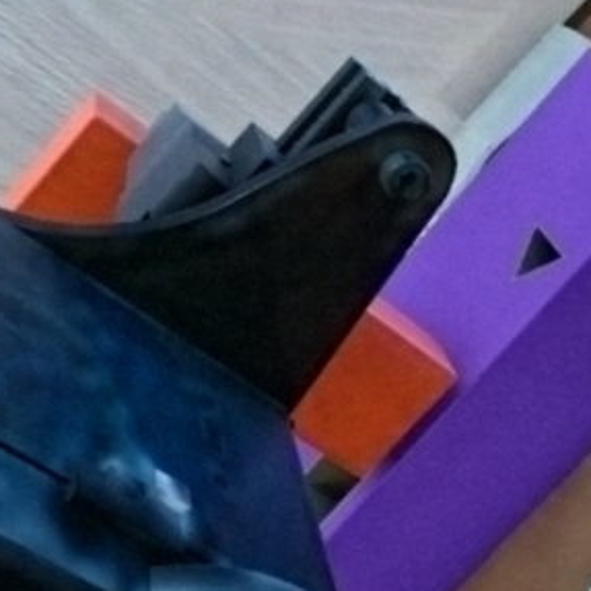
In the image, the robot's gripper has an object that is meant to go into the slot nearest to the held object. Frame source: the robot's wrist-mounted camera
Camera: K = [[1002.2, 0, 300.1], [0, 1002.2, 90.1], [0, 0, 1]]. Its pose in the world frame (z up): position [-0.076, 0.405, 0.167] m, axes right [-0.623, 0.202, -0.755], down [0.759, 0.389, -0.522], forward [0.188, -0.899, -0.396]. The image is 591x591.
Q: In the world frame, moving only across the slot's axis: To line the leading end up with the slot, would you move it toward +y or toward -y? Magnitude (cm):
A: -y, 0.61 cm
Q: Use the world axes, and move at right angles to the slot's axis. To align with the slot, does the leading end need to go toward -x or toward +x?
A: +x
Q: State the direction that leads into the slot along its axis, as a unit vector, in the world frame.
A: [0.00, 0.00, -1.00]
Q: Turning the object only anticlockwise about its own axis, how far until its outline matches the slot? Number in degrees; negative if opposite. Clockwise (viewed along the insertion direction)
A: -2.8
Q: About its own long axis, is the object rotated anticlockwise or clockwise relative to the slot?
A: Anticlockwise
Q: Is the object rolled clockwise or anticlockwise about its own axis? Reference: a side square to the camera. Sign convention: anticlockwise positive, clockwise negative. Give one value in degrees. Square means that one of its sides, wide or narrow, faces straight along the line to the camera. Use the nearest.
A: -19.8
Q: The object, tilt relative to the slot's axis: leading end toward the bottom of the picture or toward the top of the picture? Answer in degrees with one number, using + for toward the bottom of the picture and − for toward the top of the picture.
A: 4.7
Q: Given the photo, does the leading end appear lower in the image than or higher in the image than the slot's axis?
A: Higher
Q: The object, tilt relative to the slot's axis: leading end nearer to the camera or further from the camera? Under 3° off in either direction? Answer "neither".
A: neither
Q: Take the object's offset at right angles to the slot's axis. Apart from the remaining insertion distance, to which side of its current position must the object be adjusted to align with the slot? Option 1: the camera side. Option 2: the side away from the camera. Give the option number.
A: 2
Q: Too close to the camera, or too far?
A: Too close.
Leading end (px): (400, 408)
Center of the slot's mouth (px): (348, 459)
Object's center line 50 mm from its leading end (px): (209, 277)
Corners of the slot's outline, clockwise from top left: (383, 389), (402, 435), (312, 532), (298, 482)
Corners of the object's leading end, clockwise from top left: (437, 340), (459, 378), (362, 480), (346, 437)
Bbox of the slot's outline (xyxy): [298, 389, 402, 532]
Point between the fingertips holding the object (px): (138, 225)
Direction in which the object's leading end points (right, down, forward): [0.73, 0.59, 0.35]
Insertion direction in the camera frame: [0.76, 0.52, 0.40]
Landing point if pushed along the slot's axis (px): (415, 416)
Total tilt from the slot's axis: 5.0°
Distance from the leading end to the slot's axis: 1.99 cm
